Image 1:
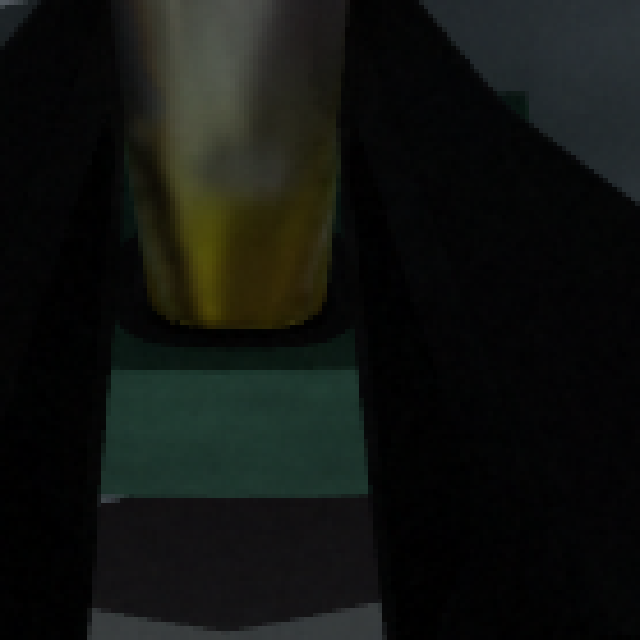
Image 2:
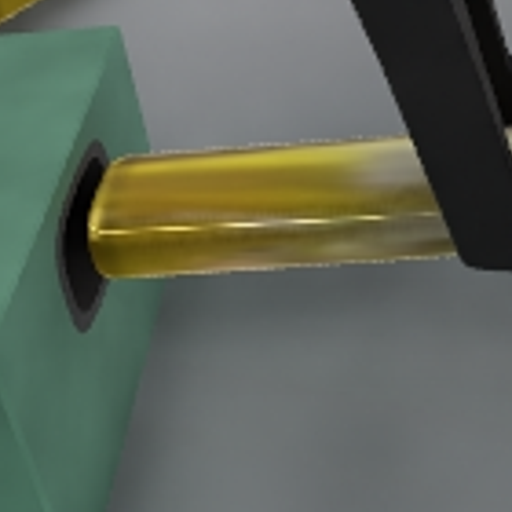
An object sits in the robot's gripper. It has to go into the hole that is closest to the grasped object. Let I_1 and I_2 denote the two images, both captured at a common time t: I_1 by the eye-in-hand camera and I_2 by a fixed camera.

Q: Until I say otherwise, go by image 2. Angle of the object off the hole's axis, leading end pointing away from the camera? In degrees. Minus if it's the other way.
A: 1
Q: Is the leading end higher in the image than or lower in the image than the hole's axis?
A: Higher
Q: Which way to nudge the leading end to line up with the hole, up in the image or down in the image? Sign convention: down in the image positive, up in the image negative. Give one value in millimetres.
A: 2
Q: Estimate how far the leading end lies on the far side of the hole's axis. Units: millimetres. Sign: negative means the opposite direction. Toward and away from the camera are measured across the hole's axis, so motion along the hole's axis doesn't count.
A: -2
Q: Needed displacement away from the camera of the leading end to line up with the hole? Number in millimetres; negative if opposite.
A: 2
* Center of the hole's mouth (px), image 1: (236, 284)
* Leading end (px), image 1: (237, 295)
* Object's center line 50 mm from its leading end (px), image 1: (230, 69)
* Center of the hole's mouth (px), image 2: (90, 233)
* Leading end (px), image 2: (104, 216)
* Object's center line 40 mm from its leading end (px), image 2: (404, 195)
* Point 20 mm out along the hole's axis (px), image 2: (238, 222)
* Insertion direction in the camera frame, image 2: [-1.00, 0.07, 0.05]
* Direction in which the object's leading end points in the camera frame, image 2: [-1.00, 0.06, 0.07]
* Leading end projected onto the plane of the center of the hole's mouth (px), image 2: (85, 217)
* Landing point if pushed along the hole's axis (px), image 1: (238, 303)
